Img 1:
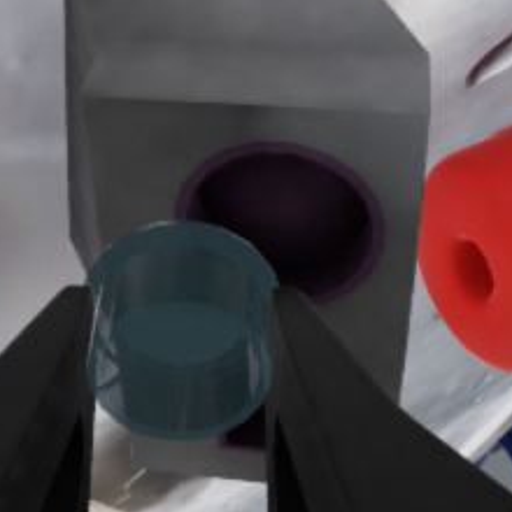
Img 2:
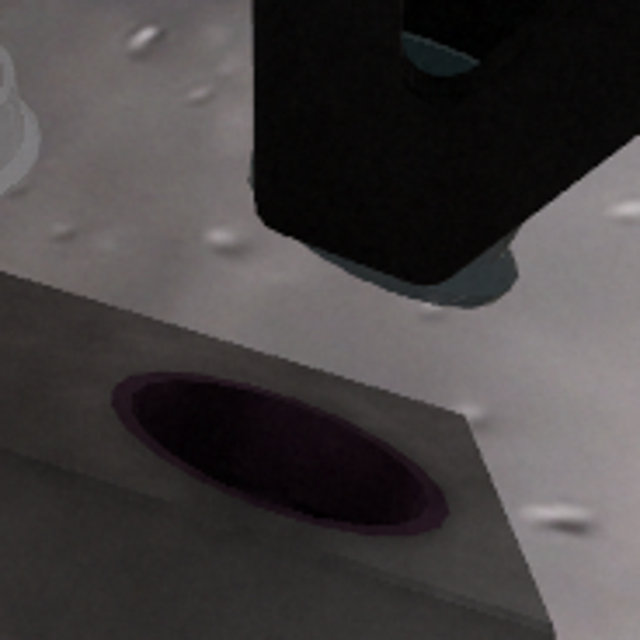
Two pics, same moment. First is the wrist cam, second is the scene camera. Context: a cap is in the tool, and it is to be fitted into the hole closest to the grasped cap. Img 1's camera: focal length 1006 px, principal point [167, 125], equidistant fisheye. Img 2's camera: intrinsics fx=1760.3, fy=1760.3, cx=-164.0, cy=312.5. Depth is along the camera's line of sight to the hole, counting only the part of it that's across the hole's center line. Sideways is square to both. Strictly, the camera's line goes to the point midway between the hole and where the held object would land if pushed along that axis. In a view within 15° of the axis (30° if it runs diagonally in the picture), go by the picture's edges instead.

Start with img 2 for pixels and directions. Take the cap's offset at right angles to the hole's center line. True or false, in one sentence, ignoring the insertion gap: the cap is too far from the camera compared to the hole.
True, it is too far from the camera.
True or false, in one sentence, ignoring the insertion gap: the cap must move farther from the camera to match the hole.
False, it must not move farther from the camera.
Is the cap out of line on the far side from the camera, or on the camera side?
On the far side from the camera, 9.2 mm.
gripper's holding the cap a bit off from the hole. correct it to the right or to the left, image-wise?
to the left
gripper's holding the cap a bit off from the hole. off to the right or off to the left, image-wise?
to the right
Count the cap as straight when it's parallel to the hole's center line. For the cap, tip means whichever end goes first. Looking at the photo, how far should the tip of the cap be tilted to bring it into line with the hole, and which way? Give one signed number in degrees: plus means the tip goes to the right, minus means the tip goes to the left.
8°
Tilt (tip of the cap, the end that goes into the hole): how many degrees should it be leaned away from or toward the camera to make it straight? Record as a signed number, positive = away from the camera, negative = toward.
-10°
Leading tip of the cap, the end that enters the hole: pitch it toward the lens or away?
Toward the lens
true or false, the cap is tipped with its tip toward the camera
false
